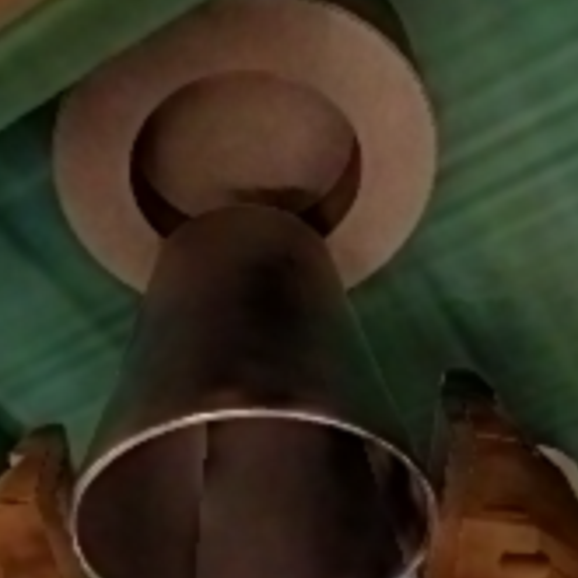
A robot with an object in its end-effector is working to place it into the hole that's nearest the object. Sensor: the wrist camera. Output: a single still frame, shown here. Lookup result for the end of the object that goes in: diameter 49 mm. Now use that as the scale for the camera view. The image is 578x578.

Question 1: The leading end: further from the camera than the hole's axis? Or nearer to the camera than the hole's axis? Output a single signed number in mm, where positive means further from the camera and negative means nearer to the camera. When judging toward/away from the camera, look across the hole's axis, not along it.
25.0
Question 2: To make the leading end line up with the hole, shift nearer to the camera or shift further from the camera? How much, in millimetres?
nearer, 25.0 mm
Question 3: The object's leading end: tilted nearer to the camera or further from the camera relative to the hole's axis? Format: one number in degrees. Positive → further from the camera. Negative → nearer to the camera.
0
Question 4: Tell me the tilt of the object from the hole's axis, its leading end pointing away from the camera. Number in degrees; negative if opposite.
0
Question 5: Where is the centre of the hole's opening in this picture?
(246, 175)
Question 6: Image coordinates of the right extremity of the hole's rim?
(362, 169)
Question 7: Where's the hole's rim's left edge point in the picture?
(130, 182)
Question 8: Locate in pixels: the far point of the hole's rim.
(251, 265)
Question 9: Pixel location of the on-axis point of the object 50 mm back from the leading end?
(249, 426)
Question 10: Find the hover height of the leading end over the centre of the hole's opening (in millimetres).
5.4 mm
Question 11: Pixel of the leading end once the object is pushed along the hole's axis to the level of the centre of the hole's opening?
(243, 259)
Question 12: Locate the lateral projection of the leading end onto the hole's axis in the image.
(247, 189)
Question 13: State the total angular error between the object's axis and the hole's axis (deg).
1 degree
